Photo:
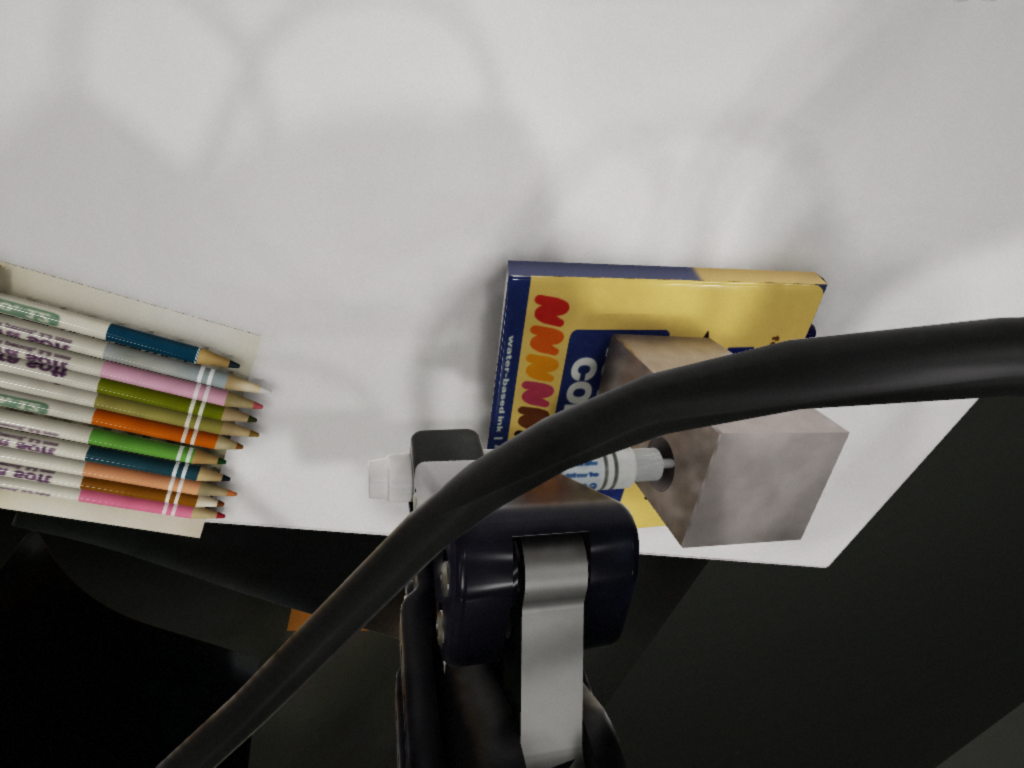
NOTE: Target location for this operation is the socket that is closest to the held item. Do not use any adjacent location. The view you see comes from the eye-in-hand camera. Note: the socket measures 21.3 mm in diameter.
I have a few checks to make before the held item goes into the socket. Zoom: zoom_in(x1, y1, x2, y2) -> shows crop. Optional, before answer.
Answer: zoom_in(530, 330, 780, 580)
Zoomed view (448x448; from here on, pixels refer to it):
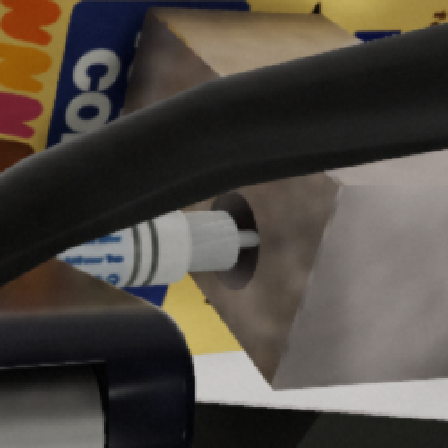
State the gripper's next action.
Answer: Shift the held item 0.0131 m to the far side. Then guide it straight in.
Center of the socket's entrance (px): x=231, y=240
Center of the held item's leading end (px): x=258, y=238
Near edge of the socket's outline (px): x=258, y=239
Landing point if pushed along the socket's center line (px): x=265, y=238
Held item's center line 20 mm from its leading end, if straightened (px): x=168, y=240
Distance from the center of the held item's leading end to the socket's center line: 0.0131 m
